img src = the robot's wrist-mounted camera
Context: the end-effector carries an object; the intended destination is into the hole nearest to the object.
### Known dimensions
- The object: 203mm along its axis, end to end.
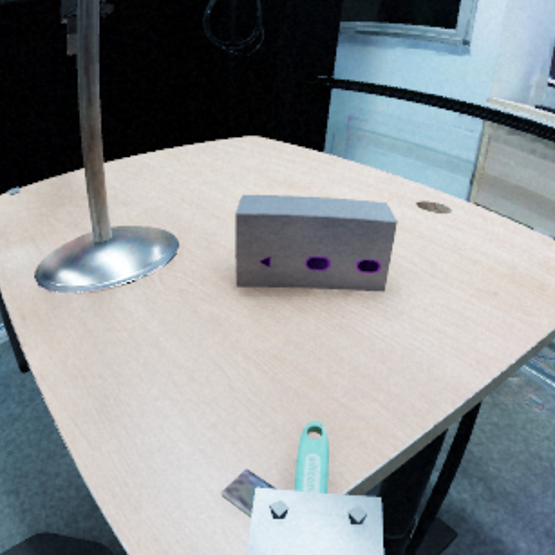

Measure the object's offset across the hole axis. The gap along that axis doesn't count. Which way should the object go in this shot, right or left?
It should go right.
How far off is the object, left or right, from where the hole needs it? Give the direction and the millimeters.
10.2 mm left
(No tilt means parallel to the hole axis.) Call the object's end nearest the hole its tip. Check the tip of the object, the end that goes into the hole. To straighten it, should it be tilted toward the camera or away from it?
Away from it
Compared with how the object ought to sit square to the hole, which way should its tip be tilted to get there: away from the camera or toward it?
Away from the camera
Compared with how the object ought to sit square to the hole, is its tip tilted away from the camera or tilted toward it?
Toward it
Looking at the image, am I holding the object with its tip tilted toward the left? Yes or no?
No
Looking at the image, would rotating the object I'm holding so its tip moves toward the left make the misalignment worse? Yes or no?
No
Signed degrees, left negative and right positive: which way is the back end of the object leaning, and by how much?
-7°
